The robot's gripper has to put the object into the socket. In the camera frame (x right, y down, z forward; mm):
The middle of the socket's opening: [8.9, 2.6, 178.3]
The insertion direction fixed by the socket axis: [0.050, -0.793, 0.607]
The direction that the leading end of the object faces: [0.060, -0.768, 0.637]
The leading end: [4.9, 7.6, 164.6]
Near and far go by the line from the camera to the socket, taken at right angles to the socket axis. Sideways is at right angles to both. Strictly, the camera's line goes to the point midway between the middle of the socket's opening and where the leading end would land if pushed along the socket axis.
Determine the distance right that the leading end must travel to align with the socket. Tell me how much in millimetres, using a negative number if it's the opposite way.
3.2
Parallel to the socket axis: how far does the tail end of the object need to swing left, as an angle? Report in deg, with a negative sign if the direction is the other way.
-1
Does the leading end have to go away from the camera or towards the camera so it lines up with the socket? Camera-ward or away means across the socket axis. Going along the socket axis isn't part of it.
away
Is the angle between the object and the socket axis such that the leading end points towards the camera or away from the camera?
away
